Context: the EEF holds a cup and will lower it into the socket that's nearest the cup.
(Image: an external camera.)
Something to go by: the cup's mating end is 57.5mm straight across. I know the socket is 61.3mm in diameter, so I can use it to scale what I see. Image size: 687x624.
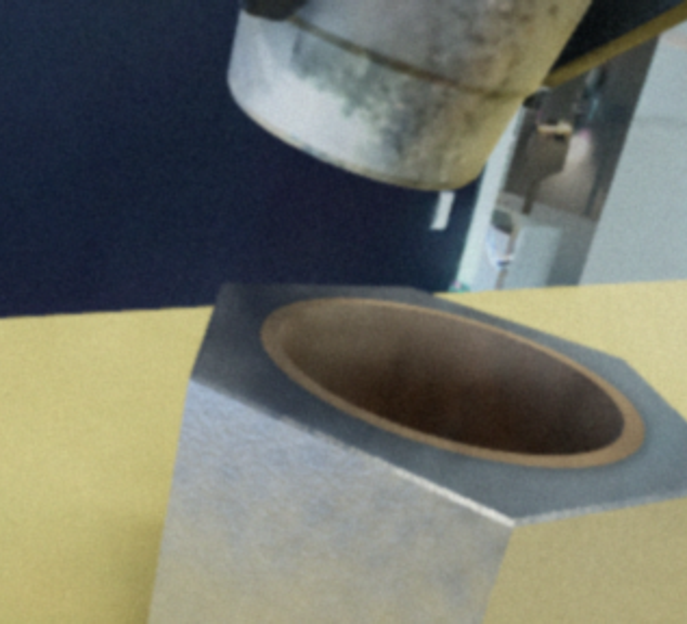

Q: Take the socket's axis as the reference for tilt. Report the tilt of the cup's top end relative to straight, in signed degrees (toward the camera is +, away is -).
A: +10°

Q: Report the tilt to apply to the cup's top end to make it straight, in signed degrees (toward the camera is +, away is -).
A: -10°

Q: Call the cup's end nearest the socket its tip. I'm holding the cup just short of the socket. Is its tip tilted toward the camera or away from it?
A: Away from the camera.

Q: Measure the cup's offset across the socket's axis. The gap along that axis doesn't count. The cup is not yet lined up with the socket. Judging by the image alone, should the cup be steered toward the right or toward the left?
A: Toward the right

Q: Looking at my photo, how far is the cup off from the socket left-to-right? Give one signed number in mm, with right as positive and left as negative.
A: -26.5 mm

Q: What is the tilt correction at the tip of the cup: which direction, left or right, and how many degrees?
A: Right, 10°

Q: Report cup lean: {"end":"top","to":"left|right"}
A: {"end":"top","to":"right"}

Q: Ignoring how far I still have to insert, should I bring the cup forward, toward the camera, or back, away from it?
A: I should bring it forward.

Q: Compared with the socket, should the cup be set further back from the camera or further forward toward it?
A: Further forward

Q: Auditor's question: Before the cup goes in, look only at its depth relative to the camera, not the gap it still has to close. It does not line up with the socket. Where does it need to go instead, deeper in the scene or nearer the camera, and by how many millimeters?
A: Nearer the camera, 12.9 mm
